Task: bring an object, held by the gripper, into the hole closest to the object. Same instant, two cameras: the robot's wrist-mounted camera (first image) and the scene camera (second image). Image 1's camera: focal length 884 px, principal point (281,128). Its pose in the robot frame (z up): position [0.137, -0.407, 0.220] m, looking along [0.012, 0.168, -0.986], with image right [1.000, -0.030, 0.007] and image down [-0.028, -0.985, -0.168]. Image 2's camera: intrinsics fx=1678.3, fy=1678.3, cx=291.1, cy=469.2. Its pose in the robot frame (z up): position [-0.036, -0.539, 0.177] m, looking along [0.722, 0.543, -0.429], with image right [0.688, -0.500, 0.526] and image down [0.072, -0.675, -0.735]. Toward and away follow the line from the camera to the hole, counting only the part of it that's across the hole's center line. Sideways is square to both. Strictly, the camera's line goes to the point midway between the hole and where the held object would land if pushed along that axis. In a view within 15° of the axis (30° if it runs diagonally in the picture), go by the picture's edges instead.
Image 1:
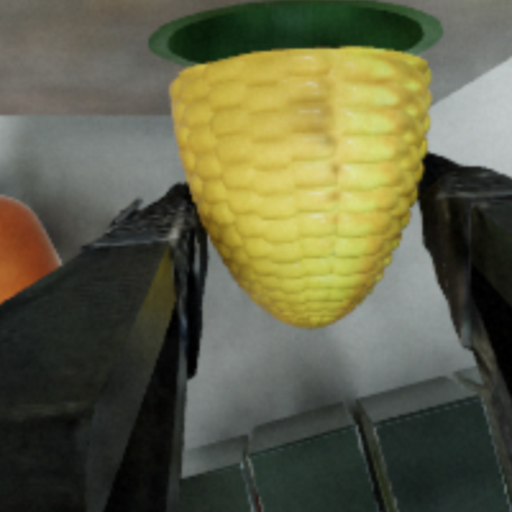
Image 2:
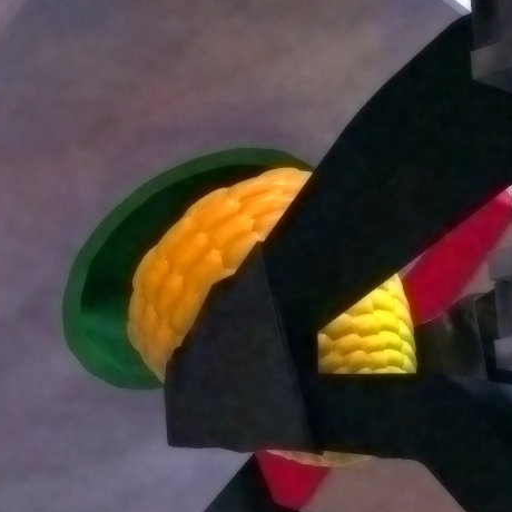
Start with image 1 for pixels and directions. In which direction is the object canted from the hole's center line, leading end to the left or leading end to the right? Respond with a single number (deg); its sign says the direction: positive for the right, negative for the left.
-1

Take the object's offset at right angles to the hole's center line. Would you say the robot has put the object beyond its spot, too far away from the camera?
No

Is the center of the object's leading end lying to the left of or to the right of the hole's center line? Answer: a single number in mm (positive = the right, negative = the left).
+0.5

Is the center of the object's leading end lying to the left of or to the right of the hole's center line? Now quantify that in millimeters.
right, 0.5 mm

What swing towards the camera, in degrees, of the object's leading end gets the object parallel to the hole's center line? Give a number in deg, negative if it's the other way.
0
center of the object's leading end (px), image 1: (299,78)
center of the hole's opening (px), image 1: (295,42)
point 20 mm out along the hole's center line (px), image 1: (299,163)
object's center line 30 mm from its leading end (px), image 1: (310,272)
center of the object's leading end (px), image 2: (244,273)
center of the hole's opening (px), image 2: (202,272)
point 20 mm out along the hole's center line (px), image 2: (265,353)
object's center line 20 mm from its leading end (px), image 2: (312,357)
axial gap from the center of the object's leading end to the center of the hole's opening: 7.3 mm
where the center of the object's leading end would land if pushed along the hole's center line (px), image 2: (221,244)
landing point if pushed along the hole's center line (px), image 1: (298,33)
